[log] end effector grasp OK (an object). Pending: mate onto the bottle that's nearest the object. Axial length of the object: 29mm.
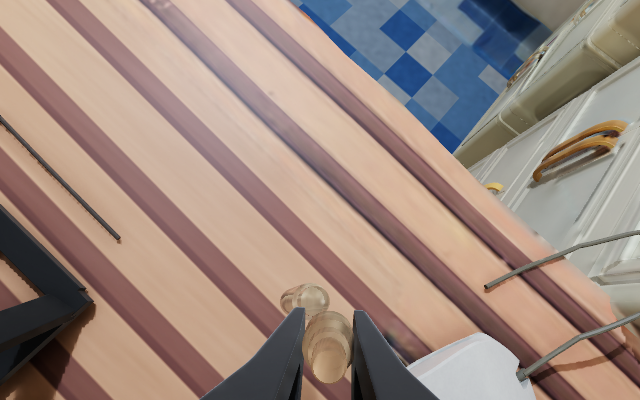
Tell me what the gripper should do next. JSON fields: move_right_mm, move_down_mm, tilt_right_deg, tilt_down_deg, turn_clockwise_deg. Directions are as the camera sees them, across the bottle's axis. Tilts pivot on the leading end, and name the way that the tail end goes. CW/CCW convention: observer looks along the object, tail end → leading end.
{"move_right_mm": -0.2, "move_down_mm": -9.7, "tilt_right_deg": 11, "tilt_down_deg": -9, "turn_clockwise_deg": 0}
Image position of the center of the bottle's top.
(315, 301)
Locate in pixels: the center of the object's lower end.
(329, 335)
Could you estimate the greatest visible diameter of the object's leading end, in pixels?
50 px
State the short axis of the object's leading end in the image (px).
48 px
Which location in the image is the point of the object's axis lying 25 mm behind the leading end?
(328, 361)
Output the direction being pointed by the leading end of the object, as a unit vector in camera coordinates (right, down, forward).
[0.03, 0.11, 0.99]
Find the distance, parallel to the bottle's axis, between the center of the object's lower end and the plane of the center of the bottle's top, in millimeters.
Unclear when looking along the axis: about 20 to 35 mm. A look from the side would help.
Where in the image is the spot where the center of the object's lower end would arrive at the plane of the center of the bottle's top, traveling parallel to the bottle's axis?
(315, 330)
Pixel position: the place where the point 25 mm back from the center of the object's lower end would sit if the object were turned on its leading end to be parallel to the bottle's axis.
(350, 343)
